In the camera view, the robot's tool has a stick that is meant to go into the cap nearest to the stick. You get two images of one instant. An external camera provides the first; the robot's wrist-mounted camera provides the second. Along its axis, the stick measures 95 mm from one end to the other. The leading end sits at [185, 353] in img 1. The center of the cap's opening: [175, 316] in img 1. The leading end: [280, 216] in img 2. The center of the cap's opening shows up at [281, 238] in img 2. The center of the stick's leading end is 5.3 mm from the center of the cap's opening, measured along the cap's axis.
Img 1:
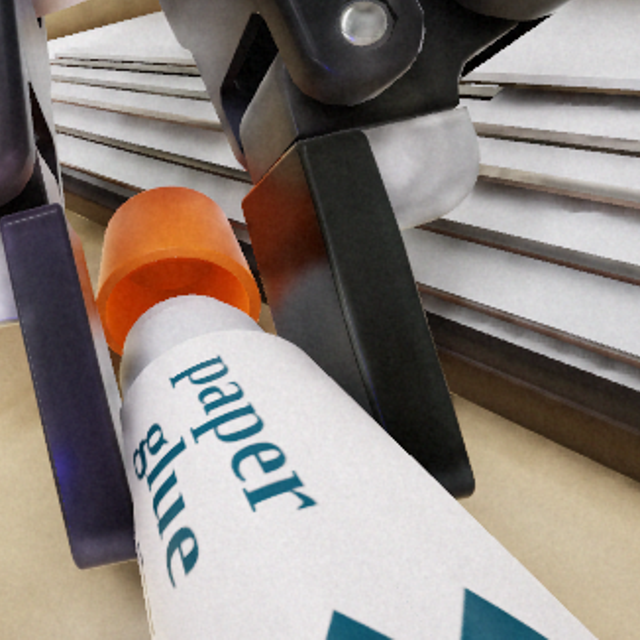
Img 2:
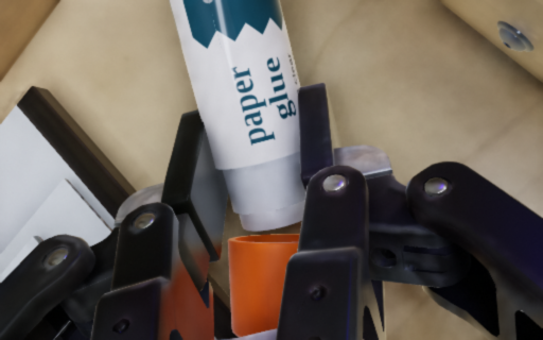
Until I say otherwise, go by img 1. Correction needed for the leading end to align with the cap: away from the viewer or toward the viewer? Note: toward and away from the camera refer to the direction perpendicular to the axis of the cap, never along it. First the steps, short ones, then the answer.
Img 1: leading end at [185, 353], cap at [175, 316]
Img 2: leading end at [280, 216], cap at [281, 238]
Let g be the gap along the axis, d the offset away from img 1's camera, and s the offset to the right in img 1
s ≈ 0.8 mm
In img 1 it looks 6.2 mm out along the axis: 0.67 g + 0.75 d - 0.01 s = 6.2
In img 2 it looks 5.6 mm out along the axis: 1.0 g + 0.08 d + 0.02 s = 5.6
Solving: g = 5.3 mm, d = 3.5 mm
=> Toward

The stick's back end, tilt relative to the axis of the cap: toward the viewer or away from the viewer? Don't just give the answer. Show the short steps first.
If it were straight, the stick would be seen about 47° from end-on
It's seen about 34° from end-on
Its back end leans 47 - 34 = 13° toward the viewer, so its leading end points away from the viewer
=> Toward

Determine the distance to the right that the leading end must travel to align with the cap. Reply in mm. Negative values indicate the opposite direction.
-0.8
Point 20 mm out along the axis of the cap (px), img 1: [188, 416]
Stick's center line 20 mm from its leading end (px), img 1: [229, 438]
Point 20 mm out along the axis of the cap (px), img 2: [279, 161]
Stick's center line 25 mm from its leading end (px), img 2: [256, 125]
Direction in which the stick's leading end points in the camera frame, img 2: [0.24, 0.95, 0.17]
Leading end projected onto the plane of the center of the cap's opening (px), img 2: [280, 236]
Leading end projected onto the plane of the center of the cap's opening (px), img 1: [182, 330]
